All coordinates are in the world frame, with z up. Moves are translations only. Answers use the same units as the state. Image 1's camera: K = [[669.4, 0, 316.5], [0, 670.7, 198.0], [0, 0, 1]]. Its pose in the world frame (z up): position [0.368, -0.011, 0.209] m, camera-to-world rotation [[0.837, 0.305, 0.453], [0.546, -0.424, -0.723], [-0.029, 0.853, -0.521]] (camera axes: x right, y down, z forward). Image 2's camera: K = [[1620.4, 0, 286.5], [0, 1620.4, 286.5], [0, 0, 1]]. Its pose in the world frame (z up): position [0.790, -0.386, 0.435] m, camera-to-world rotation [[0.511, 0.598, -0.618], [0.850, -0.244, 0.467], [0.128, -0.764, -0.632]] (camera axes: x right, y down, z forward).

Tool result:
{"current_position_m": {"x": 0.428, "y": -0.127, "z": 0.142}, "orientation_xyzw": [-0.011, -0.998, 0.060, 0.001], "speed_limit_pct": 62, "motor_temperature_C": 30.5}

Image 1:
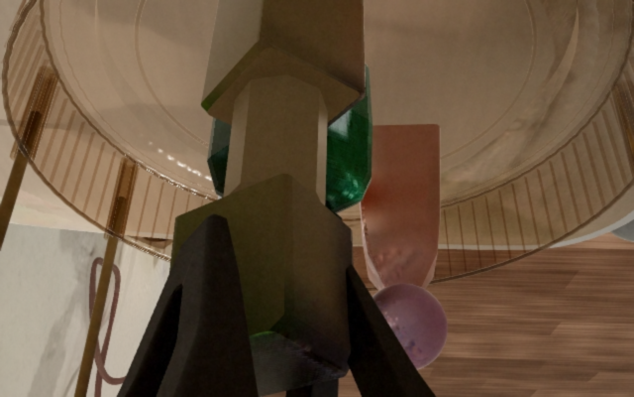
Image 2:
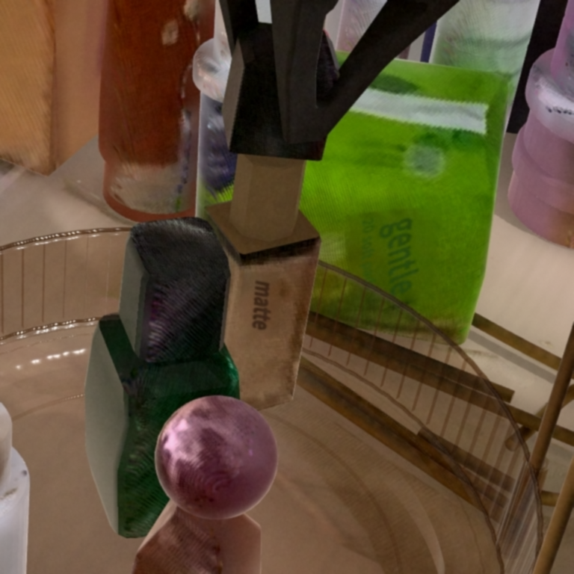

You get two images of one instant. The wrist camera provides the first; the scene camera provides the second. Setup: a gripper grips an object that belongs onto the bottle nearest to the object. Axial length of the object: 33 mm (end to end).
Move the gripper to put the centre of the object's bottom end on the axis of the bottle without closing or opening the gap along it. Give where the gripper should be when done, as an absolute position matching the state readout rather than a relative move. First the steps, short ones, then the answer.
Now at {"x": 0.428, "y": -0.127, "z": 0.142}
Move by {"x": 0.002, "y": 0.001, "z": 0.000}
x: 0.428 + 0.002 = 0.430
y: -0.127 + 0.001 = -0.126
z: 0.142 + 0.000 = 0.142
Answer: {"x": 0.430, "y": -0.126, "z": 0.142}
